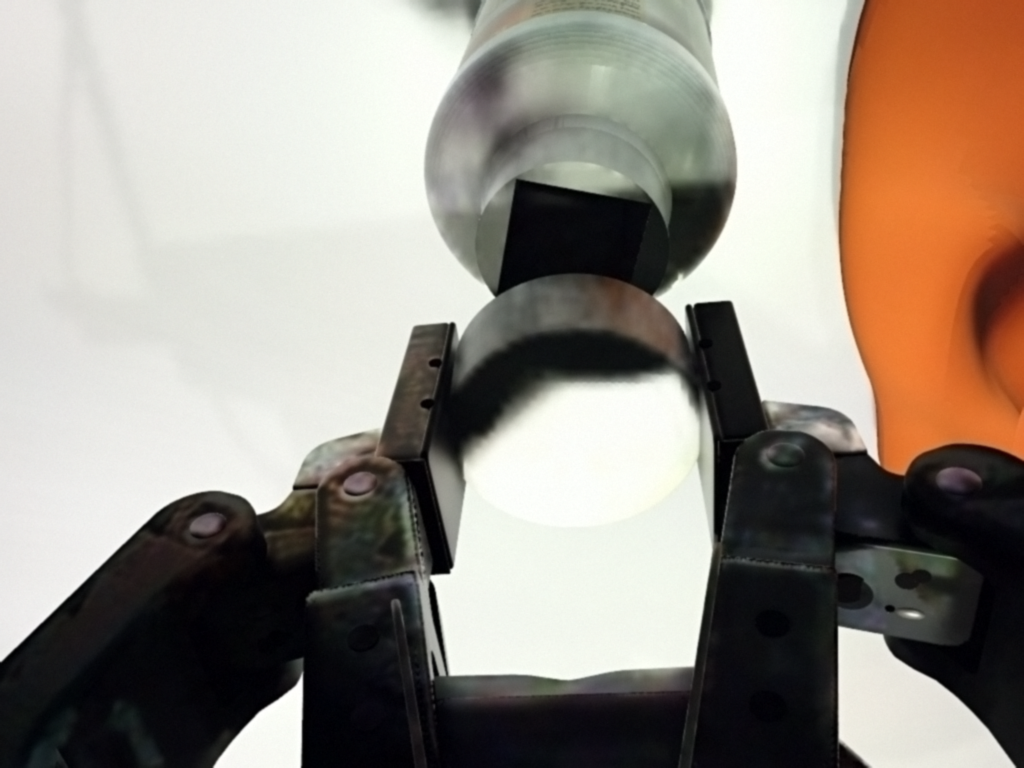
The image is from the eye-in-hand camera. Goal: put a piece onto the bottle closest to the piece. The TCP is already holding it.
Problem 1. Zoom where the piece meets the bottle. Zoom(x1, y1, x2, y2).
zoom(290, 0, 900, 610)
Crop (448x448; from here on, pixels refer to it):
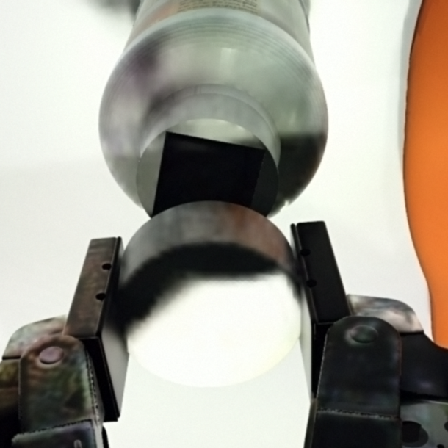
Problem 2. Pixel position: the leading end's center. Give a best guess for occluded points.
(207, 277)
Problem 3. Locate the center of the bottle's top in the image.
(206, 185)
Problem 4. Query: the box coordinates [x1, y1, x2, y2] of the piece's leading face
[120, 201, 295, 342]
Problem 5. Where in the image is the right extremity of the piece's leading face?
(294, 280)
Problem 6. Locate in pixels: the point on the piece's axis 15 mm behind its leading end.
(209, 320)
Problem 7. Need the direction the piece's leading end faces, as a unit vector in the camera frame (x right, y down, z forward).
[0.03, -0.60, 0.80]
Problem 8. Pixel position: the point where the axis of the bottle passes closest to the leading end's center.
(204, 205)
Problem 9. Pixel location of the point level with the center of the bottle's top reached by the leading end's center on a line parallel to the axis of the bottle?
(209, 255)
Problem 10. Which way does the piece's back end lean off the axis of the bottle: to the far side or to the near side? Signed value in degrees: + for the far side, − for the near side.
-1
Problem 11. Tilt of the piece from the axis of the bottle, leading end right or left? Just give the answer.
left
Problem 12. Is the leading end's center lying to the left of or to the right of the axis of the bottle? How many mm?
right, 1.9 mm
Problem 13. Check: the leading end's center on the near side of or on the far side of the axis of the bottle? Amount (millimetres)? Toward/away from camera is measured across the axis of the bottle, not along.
far side, 18.6 mm
